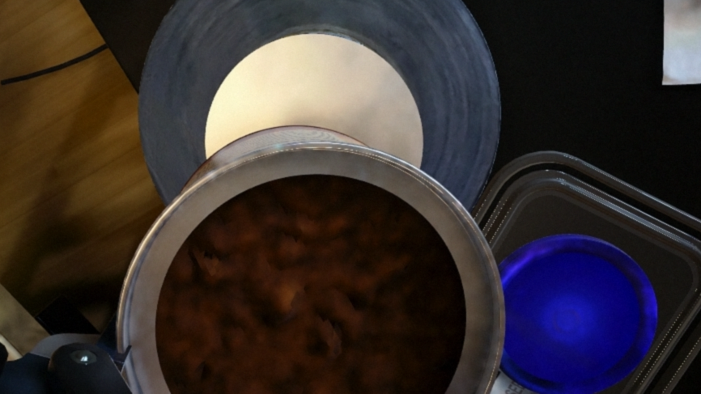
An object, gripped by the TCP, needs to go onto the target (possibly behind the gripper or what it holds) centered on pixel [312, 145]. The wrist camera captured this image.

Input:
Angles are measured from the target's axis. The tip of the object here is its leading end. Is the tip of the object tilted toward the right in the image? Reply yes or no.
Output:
no
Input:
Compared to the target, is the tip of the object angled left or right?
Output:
Left.
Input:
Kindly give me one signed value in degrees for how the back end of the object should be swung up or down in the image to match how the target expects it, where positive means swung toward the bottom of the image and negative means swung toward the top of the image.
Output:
+2.6°
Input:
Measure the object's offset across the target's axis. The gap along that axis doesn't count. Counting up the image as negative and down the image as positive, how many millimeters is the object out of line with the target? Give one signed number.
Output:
+35 mm
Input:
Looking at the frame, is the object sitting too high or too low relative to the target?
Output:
Too low
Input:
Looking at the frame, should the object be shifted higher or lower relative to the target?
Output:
Higher
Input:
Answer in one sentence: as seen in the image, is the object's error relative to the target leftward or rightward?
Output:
Its error is leftward.
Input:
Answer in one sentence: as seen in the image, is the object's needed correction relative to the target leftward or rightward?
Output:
Its needed correction is rightward.
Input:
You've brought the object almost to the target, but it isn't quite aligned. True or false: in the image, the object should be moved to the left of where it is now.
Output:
False
